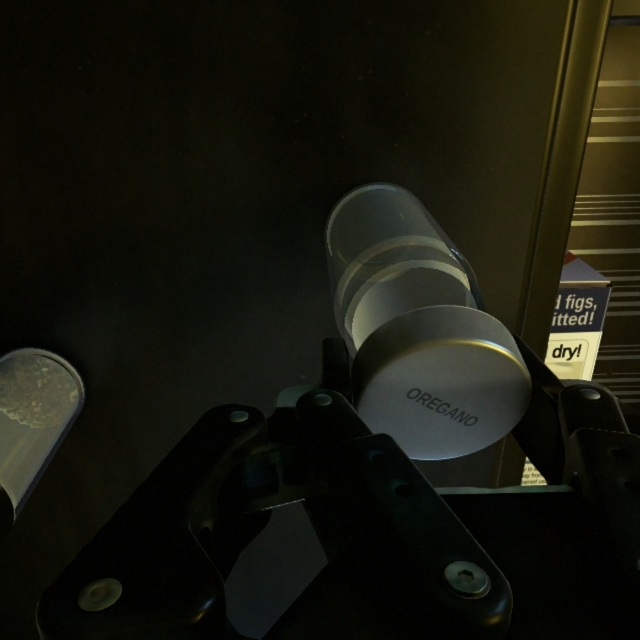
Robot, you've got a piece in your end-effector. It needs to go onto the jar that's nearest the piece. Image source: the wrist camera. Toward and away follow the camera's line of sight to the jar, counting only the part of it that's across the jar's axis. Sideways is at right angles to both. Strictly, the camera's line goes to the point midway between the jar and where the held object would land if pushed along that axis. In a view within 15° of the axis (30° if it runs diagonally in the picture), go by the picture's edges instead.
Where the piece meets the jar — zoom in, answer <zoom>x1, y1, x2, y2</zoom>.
<zoom>270, 150, 590, 470</zoom>
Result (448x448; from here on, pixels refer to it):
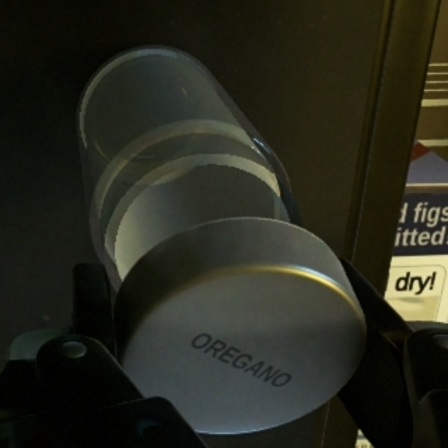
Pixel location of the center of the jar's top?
(193, 221)
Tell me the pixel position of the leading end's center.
(228, 307)
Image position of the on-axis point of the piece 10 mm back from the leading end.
(238, 345)
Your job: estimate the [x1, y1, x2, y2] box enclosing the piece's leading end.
[114, 215, 345, 383]
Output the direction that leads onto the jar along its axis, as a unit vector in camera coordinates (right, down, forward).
[-0.04, -0.44, 0.90]
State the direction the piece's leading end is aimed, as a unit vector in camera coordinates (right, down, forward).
[-0.02, -0.63, 0.78]
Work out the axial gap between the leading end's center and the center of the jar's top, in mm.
20.4 mm
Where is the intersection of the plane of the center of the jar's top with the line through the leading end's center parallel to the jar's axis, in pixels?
(207, 258)
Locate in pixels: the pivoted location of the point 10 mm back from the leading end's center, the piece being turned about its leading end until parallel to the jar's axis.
(240, 335)
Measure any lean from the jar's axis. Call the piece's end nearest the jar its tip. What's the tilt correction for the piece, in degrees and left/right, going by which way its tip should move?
5.8° left
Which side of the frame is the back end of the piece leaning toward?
Left
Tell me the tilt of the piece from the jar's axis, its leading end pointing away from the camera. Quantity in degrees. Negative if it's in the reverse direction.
-11.3
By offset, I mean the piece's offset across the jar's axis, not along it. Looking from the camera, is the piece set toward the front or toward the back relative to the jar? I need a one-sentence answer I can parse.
It is set toward the back.
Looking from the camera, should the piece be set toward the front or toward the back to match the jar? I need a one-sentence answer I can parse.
It should be set toward the front.
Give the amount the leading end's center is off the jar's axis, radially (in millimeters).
9.6 mm
